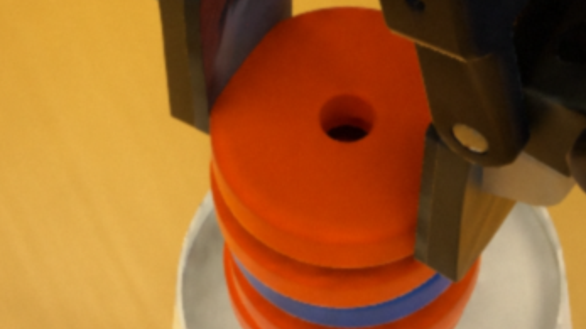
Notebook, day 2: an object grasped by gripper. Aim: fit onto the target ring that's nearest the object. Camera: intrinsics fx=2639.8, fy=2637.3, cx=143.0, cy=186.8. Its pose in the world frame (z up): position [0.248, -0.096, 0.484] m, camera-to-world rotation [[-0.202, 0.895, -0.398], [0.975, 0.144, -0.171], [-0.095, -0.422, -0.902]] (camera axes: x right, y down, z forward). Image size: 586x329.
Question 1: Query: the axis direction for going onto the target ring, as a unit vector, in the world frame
[0.00, 0.00, -1.00]
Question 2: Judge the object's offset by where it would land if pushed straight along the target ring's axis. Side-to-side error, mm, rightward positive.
0.7 mm
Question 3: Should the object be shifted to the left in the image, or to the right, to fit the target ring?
It should be shifted to the left.
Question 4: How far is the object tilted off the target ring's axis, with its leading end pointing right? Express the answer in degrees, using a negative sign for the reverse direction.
-2
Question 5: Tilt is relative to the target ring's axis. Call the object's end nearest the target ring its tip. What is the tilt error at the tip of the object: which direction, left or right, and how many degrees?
Left, 2°
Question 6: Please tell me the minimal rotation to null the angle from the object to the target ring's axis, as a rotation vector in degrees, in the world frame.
[1, 4, 0]
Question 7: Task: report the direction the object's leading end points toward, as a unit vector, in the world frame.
[0.07, -0.02, -1.00]
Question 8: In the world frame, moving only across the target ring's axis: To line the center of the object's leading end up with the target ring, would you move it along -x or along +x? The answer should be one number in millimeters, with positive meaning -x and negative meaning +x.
-0.1
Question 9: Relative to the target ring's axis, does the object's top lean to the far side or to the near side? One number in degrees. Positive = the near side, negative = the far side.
-4
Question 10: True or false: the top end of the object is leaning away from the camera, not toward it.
True
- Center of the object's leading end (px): [346, 153]
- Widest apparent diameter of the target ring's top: 265 px
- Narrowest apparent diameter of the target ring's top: 237 px
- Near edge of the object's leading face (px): [354, 272]
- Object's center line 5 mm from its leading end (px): [346, 135]
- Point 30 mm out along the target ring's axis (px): [335, 62]
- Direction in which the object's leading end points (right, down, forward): [0.06, 0.48, 0.87]
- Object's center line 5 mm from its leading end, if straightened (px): [345, 137]
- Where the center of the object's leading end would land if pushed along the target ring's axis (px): [347, 162]
